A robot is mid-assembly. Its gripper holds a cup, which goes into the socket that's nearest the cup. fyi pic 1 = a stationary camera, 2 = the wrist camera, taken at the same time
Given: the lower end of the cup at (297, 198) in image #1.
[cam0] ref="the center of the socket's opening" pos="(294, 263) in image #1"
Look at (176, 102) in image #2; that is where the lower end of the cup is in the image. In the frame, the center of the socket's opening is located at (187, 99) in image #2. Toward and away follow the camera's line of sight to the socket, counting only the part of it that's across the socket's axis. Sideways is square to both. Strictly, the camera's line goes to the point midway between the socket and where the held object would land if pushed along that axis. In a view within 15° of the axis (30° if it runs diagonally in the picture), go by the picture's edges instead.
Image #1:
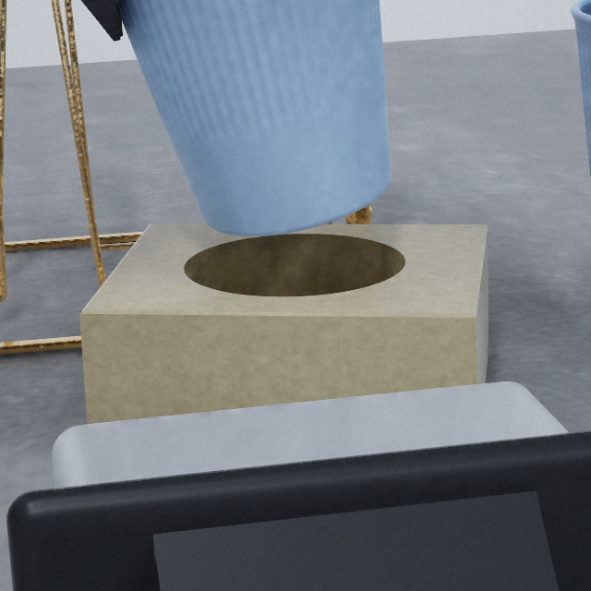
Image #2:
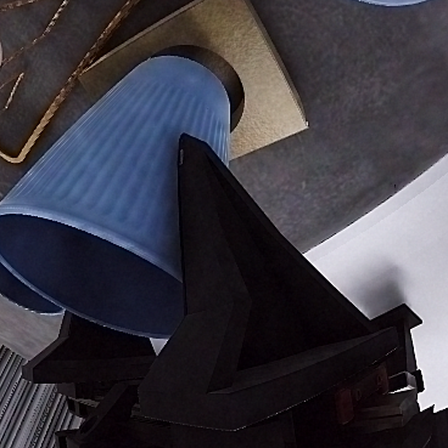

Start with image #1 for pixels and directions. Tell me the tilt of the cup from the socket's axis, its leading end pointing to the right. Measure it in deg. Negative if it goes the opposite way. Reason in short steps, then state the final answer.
Leading end at (297, 198)
50 mm back along its center line: (259, 35)
If it were straight, that would be at (291, 27)
The difference has a component of 32.4 px to the left
At about 3.53 px/mm, that's 32.4 / 3.53 = 9.2 mm
Its back end leans asin(9.2 / 50) = 11° that way, so its leading end points to the right
Final answer: +11
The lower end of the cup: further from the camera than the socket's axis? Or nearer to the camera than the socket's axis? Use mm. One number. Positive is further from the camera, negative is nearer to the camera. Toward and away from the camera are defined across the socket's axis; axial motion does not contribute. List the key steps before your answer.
Image #1: leading end at (297, 198), socket at (294, 263)
Image #2: leading end at (176, 102), socket at (187, 99)
Let g be the gap along the axis, d the offset away from image #1's camera, and s the offset to the right in image #1
s ≈ 1.4 mm
In image #1 it looks 18.9 mm out along the axis: 0.96 g + 0.28 d = 18.9
In image #2 it looks -4.7 mm across the axis (right is positive): -0.86 d + 0.51 s = -4.7
Solving: g = 17.9 mm, d = 6.3 mm
Final answer: +6.3
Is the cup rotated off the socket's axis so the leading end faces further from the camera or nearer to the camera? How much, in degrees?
further, 5°
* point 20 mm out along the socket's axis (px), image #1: (292, 197)
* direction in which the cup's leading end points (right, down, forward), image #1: [0.21, 0.90, 0.38]
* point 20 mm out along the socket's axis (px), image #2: (181, 114)
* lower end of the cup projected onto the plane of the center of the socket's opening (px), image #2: (182, 89)
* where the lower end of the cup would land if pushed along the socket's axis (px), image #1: (299, 257)
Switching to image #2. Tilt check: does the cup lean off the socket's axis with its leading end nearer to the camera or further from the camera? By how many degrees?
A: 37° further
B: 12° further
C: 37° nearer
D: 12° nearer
D
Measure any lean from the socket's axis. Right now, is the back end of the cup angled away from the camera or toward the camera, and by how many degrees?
Away from the camera, 12 degrees
